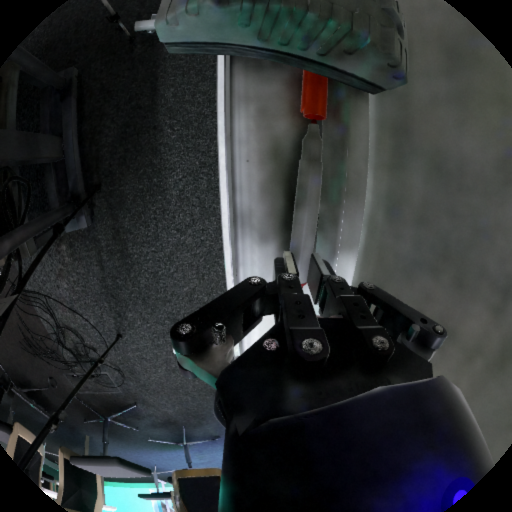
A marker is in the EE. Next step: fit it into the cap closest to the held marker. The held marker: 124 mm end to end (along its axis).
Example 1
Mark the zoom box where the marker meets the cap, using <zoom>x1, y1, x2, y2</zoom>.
<zoom>250, 70, 350, 170</zoom>
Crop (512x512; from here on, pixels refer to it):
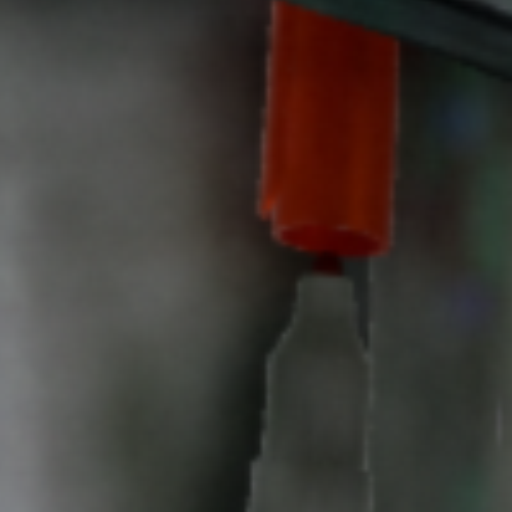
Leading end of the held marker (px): (328, 252)
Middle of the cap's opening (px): (331, 240)
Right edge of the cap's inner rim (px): (383, 247)
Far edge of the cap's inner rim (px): (330, 253)
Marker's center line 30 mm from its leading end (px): (313, 466)
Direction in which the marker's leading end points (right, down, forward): [0.06, -0.93, -0.37]
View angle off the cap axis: 74°
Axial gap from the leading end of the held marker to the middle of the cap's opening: 2.2 mm
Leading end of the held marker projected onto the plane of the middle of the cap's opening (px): (329, 236)
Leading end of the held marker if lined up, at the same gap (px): (330, 255)
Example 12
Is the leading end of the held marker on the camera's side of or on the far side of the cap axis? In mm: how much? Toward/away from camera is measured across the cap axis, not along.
Can't tell exactly from this view: probably between 5.0 mm to the camera's side and 7.0 mm to the far side. A closer look or another angle would help.
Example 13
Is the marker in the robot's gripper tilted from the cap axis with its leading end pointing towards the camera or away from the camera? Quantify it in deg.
0°
